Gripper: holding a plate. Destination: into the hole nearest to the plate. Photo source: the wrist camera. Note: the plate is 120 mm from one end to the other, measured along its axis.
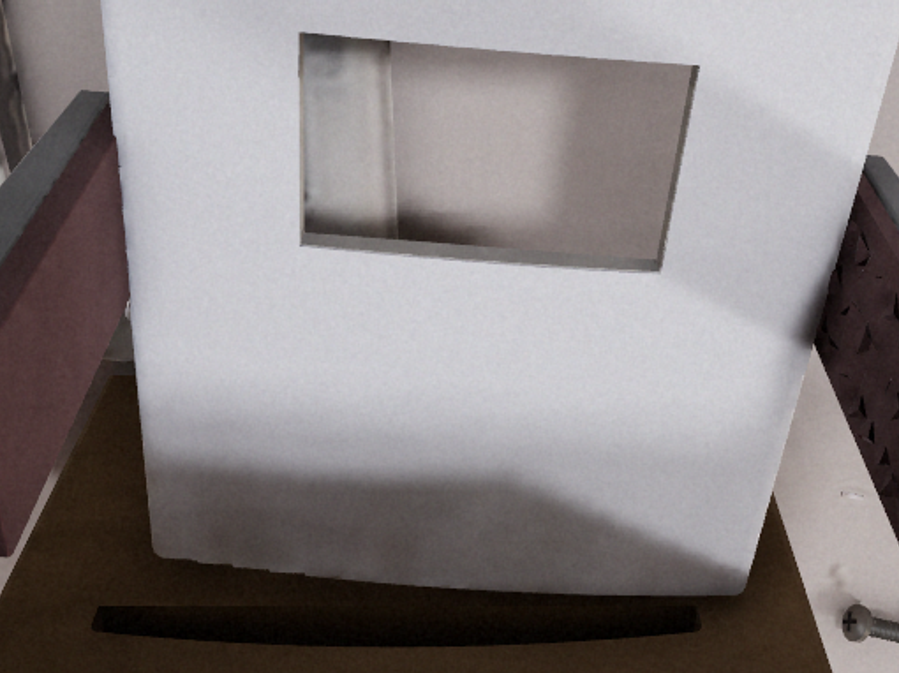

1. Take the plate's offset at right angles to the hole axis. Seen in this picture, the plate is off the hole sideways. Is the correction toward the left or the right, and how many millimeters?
Toward the left, 7.8 mm

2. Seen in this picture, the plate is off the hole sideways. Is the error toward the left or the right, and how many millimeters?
Toward the right, 7.8 mm

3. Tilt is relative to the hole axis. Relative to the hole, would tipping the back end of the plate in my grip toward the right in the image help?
No

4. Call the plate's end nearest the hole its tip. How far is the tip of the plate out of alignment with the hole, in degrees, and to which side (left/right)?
5 degrees, left

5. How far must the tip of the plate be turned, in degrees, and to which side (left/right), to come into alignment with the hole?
5 degrees, right

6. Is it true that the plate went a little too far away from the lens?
Yes

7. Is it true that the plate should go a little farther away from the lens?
No

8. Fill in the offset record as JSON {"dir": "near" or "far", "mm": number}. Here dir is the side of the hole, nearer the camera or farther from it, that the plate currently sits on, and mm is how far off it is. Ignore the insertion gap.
{"dir": "far", "mm": 5.4}
